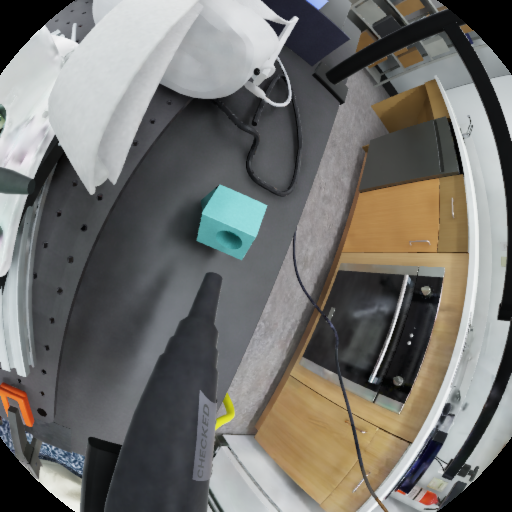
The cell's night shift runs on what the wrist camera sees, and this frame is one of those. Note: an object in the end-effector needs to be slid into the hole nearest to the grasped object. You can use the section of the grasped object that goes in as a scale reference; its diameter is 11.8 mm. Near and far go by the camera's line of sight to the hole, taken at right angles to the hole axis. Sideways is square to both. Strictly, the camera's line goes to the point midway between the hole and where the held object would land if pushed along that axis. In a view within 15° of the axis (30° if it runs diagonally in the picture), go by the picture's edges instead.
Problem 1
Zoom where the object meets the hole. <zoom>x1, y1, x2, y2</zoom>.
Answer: <zoom>150, 210, 300, 360</zoom>
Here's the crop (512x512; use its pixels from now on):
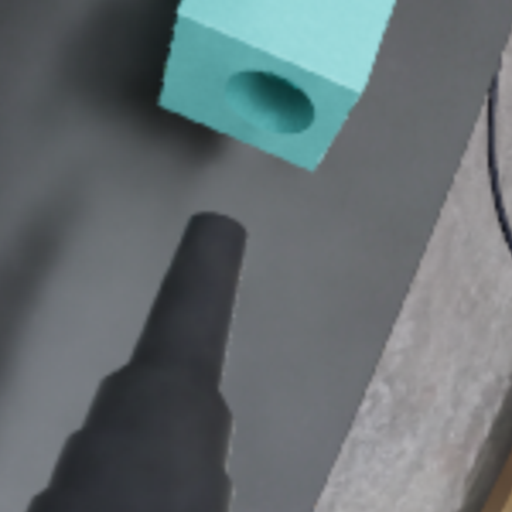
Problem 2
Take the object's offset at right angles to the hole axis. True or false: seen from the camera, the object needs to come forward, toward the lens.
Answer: False
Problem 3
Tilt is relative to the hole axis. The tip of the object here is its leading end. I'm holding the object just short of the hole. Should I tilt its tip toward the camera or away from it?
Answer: Toward the camera.
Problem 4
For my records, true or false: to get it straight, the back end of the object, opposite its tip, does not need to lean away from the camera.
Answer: False
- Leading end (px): x=217, y=230
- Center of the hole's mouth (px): x=269, y=103
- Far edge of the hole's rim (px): x=258, y=127
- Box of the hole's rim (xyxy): [224, 70, 314, 134]
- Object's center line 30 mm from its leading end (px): x=166, y=409
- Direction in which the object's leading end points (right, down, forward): [0.14, -0.77, 0.62]
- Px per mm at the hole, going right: 5.5
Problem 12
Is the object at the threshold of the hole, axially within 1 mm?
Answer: No
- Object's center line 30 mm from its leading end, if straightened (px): x=147, y=407
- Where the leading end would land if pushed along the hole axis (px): x=276, y=91
